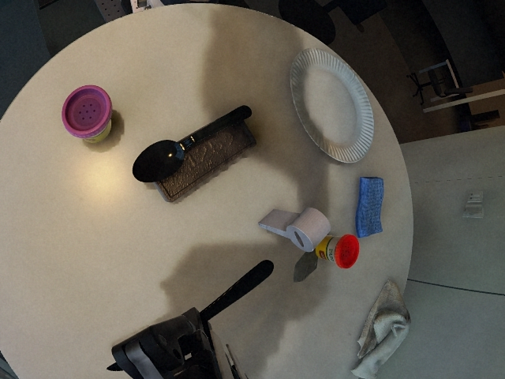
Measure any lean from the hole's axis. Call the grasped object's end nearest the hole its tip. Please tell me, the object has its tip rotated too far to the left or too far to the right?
Too far to the right.
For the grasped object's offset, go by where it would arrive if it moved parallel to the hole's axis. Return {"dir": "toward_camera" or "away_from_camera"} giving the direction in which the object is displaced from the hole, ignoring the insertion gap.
{"dir": "toward_camera"}
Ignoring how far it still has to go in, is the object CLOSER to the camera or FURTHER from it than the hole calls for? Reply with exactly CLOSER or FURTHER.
CLOSER
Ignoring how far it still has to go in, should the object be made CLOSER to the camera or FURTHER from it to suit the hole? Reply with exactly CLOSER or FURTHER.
FURTHER
